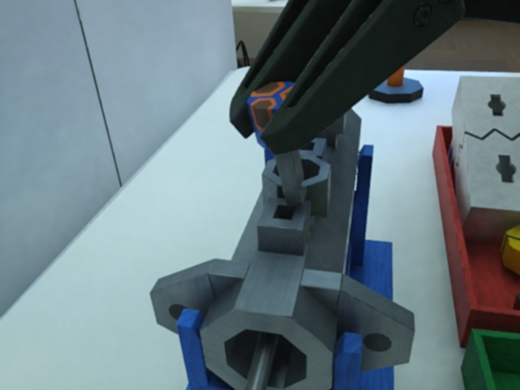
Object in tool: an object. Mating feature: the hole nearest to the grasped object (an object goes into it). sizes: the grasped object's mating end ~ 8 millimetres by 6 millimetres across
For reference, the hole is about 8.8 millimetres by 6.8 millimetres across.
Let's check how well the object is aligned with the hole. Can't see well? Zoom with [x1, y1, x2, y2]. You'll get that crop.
[240, 110, 360, 230]
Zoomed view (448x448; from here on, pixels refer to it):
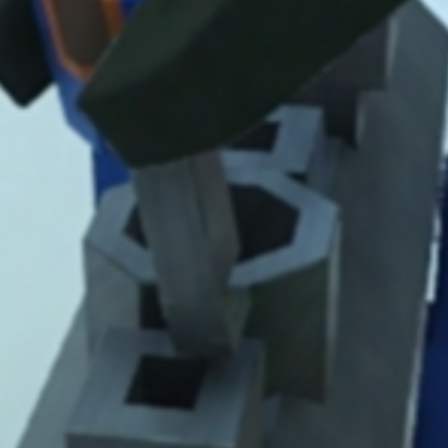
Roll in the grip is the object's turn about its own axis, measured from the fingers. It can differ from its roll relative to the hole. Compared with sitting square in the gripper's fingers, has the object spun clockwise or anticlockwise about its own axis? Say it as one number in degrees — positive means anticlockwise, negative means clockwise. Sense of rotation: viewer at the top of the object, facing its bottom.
+35
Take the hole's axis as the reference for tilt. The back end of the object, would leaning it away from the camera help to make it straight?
Yes
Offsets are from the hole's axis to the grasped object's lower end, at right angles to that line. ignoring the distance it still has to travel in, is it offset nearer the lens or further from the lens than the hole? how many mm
further from the lens, 6 mm
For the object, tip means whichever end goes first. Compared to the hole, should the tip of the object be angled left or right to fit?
Left.
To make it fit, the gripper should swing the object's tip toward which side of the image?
Left
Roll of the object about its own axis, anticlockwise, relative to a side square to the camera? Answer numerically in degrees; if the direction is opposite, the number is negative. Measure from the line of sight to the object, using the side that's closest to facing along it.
-22
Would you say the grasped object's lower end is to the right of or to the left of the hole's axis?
right
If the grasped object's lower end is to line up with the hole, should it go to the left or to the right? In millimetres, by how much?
4 mm left
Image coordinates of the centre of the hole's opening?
[166, 381]
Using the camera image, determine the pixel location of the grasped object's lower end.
[213, 330]
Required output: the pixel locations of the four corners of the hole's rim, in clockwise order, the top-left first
[140, 353], [210, 359], [194, 411], [122, 405]
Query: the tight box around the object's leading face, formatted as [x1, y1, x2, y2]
[173, 302, 252, 359]
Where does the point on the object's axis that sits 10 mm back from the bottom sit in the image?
[195, 249]
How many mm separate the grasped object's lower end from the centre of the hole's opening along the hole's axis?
2 mm
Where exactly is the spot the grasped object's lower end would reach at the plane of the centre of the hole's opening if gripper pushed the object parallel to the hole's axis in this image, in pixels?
[213, 344]
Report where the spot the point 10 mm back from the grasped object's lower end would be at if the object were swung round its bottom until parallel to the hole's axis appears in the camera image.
[212, 240]
